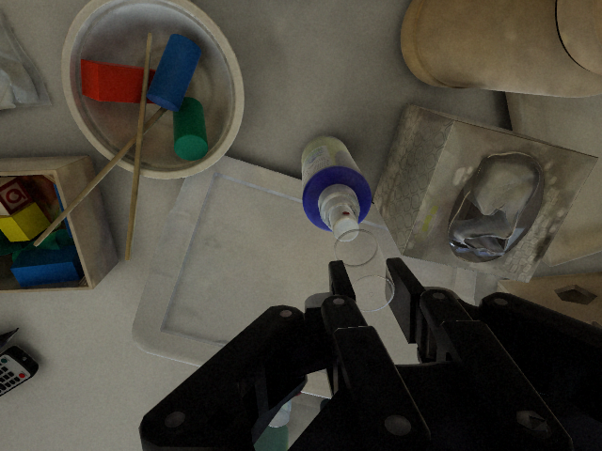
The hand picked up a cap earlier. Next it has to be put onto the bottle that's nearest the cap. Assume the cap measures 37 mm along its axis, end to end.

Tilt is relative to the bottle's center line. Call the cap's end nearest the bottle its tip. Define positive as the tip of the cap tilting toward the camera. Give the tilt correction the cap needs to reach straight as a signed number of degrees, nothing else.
-6
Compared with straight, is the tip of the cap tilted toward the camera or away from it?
The tip is tilted 6° toward the camera.
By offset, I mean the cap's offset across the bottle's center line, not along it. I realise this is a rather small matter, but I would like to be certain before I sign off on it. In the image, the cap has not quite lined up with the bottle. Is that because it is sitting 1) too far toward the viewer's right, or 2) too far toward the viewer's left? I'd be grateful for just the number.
1
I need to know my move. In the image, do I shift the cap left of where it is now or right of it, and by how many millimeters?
Left of it, 2.2 mm
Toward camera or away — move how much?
2.0 mm away from the camera.
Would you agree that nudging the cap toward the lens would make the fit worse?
Yes
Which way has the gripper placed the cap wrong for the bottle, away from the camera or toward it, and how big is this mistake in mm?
Toward the camera, 2.0 mm.
